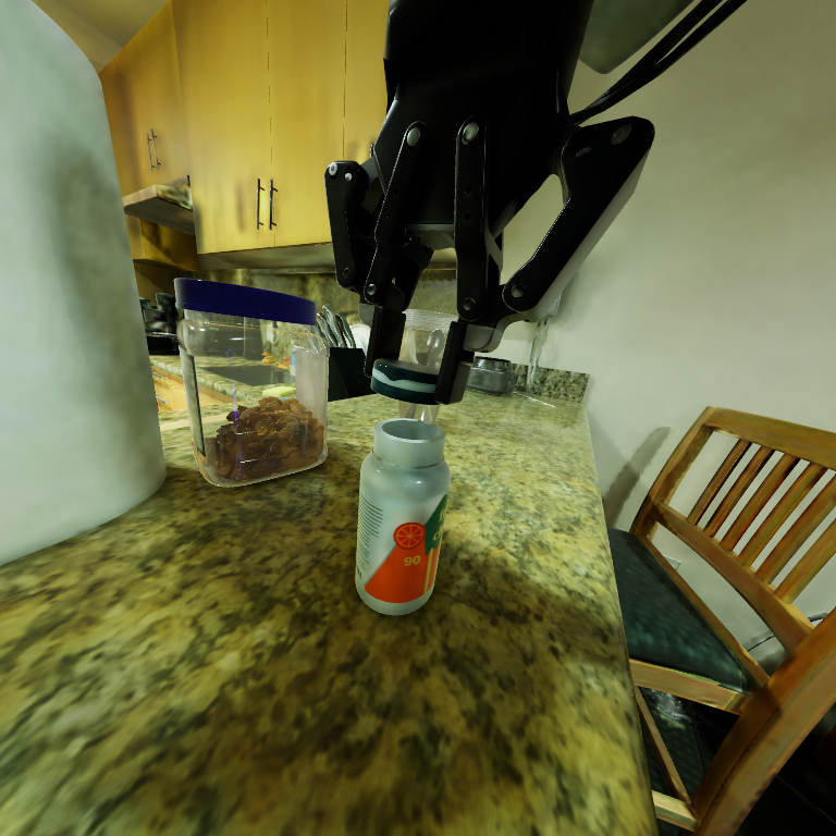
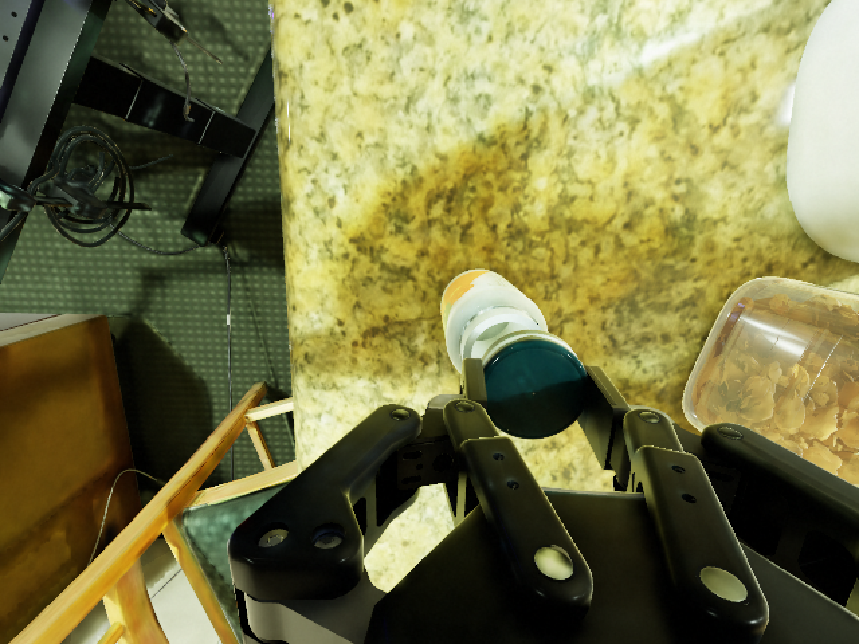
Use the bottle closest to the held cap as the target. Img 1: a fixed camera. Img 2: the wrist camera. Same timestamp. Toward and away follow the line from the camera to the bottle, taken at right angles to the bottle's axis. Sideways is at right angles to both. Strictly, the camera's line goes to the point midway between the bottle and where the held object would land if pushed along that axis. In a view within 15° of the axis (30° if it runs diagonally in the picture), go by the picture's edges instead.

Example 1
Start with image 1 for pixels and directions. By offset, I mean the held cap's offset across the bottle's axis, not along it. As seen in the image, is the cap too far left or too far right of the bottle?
Too far left

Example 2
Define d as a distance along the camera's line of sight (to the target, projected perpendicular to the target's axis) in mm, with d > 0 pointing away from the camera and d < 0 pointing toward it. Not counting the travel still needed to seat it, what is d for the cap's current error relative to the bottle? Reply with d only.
4.8

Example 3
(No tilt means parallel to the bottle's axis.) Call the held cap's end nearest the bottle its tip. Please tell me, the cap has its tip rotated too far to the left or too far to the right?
Too far to the left.
